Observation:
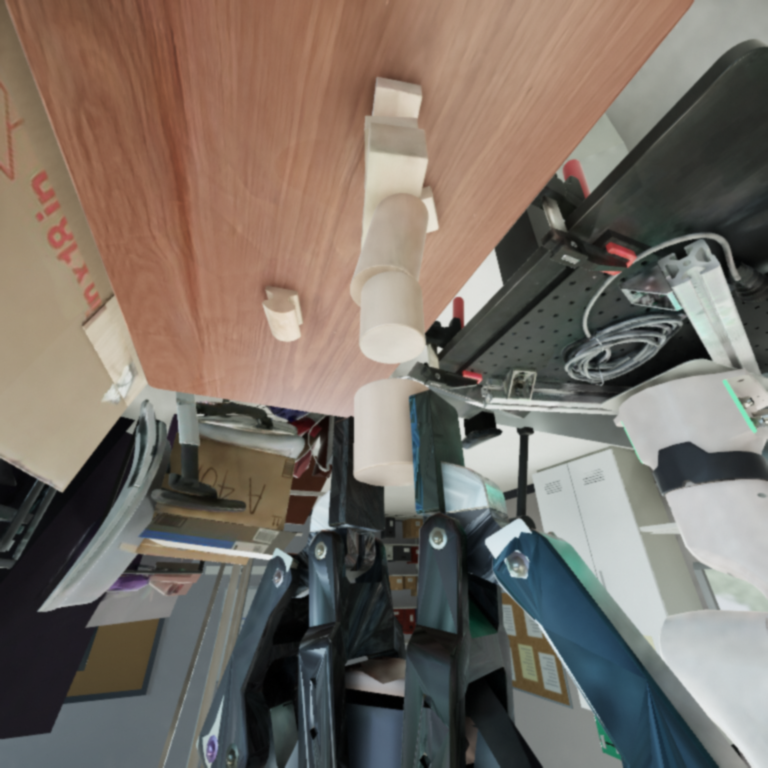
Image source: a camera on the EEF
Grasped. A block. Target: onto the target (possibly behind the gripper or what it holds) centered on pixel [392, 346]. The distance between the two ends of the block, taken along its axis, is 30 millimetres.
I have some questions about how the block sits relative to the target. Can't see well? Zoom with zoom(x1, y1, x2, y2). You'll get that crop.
zoom(240, 190, 540, 490)
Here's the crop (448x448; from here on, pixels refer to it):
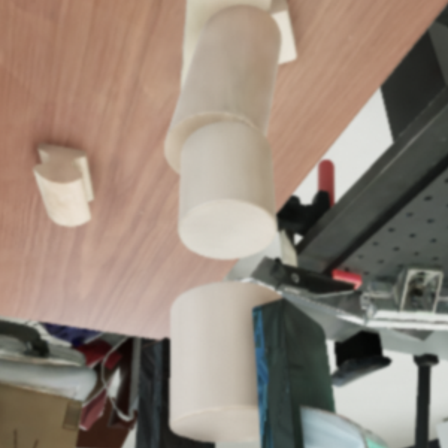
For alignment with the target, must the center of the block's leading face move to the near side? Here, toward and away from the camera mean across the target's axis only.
No
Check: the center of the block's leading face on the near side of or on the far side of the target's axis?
Near side
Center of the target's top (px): [228, 233]
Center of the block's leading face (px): [228, 309]
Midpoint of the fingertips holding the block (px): [230, 334]
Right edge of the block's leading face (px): [286, 306]
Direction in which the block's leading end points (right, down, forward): [-0.03, -0.87, 0.49]
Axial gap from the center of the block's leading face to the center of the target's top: 28.0 mm
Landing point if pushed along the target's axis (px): [226, 218]
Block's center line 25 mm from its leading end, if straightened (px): [230, 407]
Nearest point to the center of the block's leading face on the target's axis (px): [230, 321]
